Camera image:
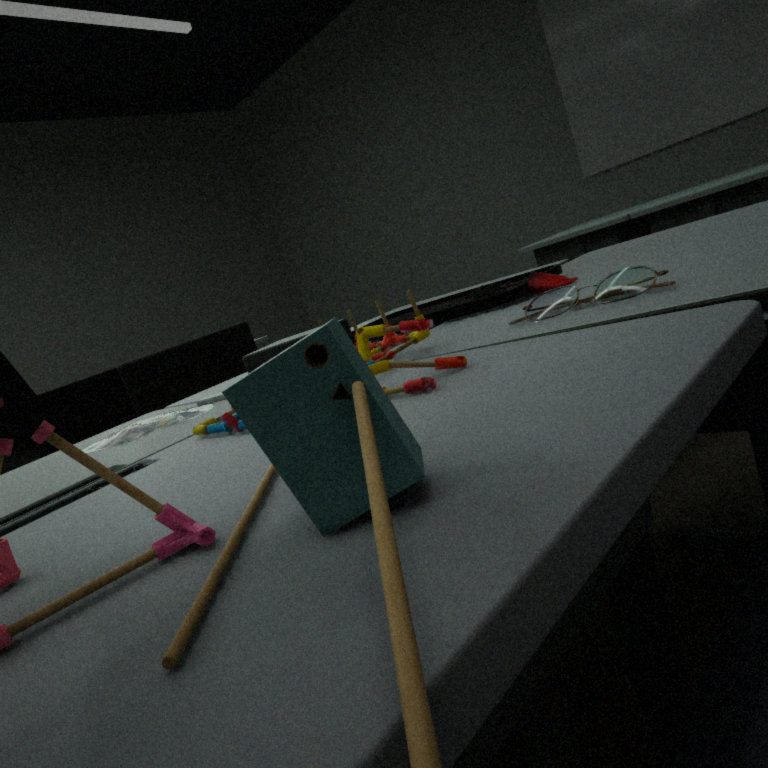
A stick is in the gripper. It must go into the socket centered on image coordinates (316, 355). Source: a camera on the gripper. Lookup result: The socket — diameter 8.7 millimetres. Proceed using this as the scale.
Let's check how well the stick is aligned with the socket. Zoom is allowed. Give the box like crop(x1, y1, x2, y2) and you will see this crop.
crop(280, 280, 440, 440)
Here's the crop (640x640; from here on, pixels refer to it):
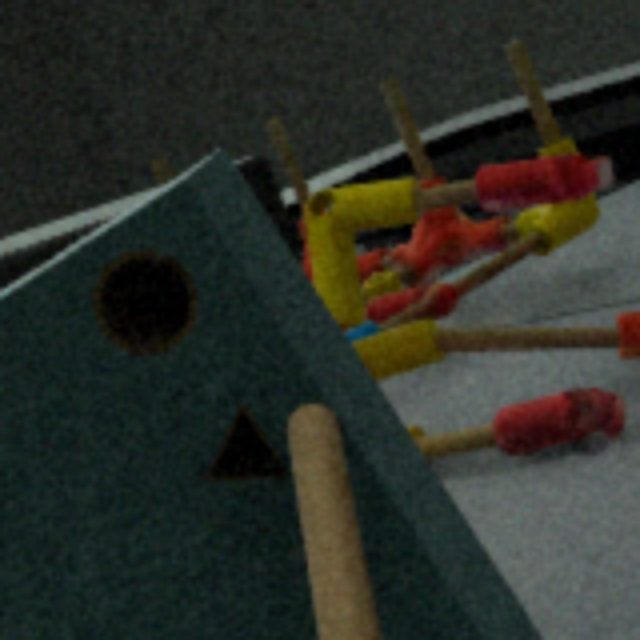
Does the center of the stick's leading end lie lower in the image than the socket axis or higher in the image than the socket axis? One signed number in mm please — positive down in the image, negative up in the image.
9.9
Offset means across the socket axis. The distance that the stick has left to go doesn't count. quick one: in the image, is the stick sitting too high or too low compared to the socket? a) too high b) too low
b
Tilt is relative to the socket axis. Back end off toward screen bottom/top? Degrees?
Toward screen bottom, 14°
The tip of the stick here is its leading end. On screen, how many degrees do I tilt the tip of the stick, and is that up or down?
14°, down
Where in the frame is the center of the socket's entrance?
[145, 302]
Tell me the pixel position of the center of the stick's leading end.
[312, 425]
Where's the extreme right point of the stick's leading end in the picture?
[338, 424]
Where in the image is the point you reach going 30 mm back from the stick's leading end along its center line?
[340, 584]
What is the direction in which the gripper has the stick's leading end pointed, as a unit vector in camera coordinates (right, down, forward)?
[-0.12, -0.42, 0.90]
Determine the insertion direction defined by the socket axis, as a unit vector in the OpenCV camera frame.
[0.02, -0.19, 0.98]
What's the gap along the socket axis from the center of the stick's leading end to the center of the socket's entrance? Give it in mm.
Unclear when looking along the axis: roughly 0 to 15 mm. A side view would help.
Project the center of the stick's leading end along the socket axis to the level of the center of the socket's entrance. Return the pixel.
[319, 404]
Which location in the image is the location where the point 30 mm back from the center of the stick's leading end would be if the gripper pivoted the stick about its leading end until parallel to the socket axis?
[289, 498]
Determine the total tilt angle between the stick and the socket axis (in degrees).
16°
